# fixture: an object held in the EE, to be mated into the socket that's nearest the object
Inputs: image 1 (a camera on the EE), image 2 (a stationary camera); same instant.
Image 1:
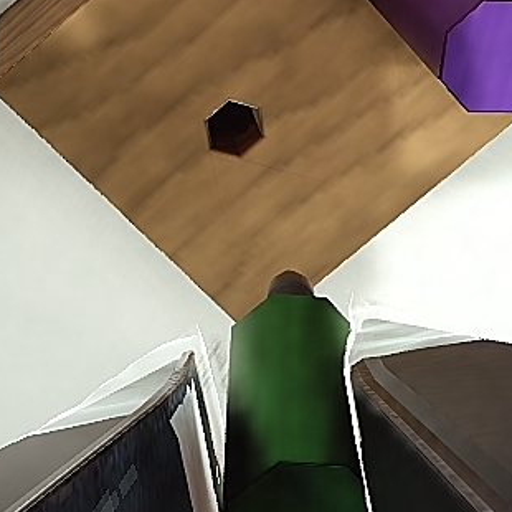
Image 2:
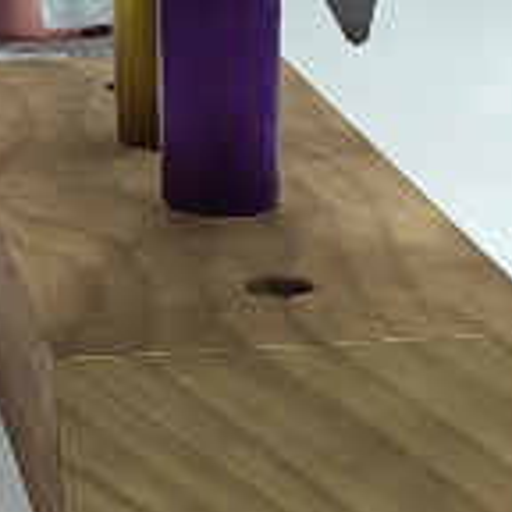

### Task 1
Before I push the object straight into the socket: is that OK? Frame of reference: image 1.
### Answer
No. Tilt the object's tail end 6 degrees right and 8 degrees away from the camera, pivoting on its leading end. Move the object 7 mm towards the camera. Then guide it straight in.
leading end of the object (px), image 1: [289, 277]
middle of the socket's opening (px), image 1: [234, 129]
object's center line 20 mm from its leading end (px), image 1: [295, 376]
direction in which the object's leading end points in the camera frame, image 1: [-0.02, -0.23, 0.97]
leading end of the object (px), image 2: [358, 43]
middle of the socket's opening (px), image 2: [278, 284]
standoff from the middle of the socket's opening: 22 mm
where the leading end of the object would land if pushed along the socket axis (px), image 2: [357, 289]
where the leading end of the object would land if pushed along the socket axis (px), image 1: [256, 182]
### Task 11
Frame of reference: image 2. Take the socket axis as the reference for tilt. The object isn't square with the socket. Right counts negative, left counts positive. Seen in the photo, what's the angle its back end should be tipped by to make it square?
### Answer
-9°
